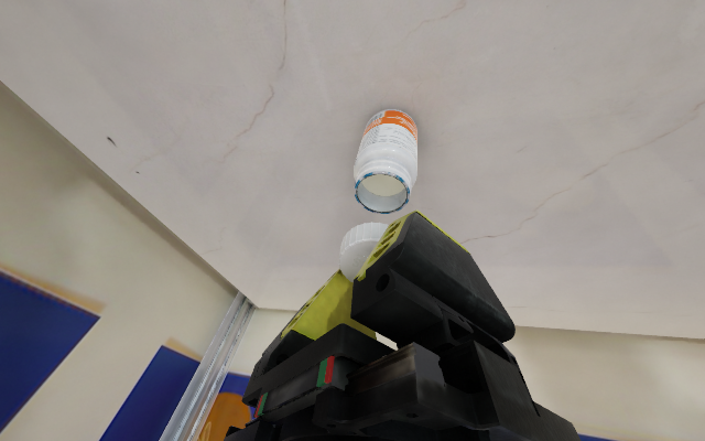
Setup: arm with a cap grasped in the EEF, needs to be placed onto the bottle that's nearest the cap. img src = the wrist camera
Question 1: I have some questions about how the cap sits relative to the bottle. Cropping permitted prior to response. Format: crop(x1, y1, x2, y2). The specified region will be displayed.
crop(300, 150, 470, 320)
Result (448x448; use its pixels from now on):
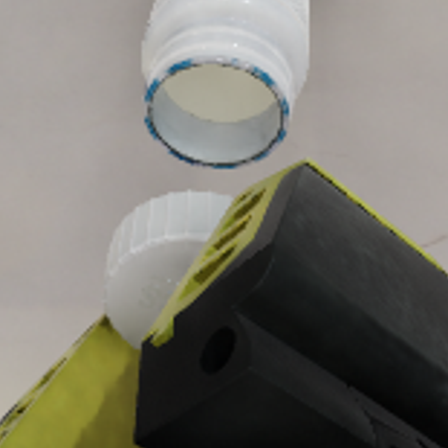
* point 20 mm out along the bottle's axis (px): (205,178)
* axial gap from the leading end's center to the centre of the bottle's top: 27 mm
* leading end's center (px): (196,260)
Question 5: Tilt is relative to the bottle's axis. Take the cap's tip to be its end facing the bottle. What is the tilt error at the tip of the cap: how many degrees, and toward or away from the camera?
11° away from the camera
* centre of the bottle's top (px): (214,118)
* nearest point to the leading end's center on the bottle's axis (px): (201,201)
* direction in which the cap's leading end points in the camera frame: [0.10, -0.59, 0.80]
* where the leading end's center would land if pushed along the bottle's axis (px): (208,179)
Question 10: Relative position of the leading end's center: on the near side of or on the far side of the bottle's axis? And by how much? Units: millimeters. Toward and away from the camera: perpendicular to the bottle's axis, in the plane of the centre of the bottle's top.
21 mm to the far side
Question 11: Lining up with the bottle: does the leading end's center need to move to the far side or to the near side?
near side
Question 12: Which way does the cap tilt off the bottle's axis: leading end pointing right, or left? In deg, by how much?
4° left
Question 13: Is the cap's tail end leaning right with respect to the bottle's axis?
yes
